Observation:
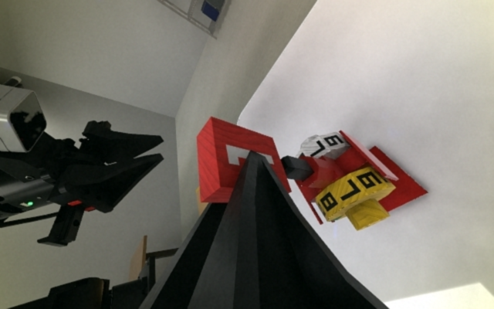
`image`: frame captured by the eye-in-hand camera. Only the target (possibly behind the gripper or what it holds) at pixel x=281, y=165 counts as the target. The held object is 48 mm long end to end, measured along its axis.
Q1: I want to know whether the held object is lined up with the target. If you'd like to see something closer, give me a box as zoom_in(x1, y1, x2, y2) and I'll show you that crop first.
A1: zoom_in(220, 100, 320, 200)
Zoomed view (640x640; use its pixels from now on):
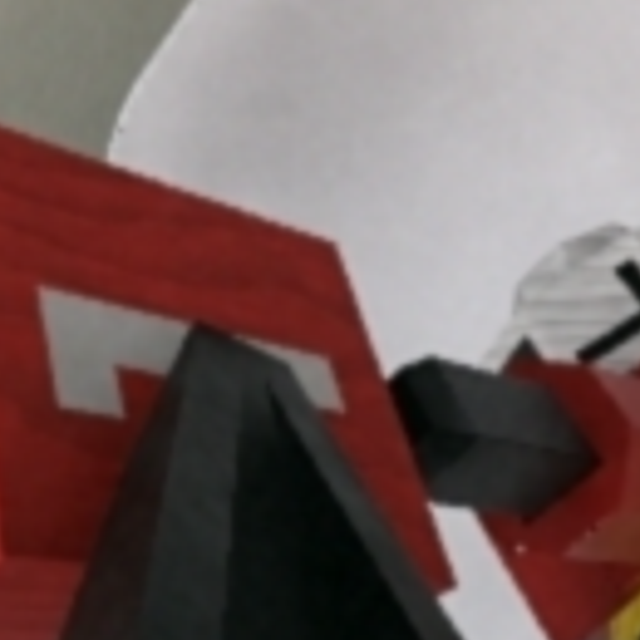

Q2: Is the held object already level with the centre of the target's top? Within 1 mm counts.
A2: No

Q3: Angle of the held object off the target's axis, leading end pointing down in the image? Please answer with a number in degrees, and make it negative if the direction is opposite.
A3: 0

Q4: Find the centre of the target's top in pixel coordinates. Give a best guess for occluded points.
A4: [390, 421]

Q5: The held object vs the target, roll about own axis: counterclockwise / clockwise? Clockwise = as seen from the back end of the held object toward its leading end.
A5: Clockwise

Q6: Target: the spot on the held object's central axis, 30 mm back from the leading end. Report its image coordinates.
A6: [97, 399]

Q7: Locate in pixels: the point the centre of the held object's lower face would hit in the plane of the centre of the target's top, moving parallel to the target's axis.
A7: [373, 448]

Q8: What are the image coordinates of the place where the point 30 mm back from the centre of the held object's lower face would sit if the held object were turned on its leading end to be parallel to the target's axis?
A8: [95, 401]

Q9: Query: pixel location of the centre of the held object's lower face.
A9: [328, 440]

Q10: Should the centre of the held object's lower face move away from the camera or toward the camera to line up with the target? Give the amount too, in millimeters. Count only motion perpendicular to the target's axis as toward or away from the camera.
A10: Toward, 1.7 mm

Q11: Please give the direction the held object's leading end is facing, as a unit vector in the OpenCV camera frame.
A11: [0.77, 0.18, 0.61]

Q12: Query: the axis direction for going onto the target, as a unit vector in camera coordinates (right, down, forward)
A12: [0.78, 0.17, 0.60]
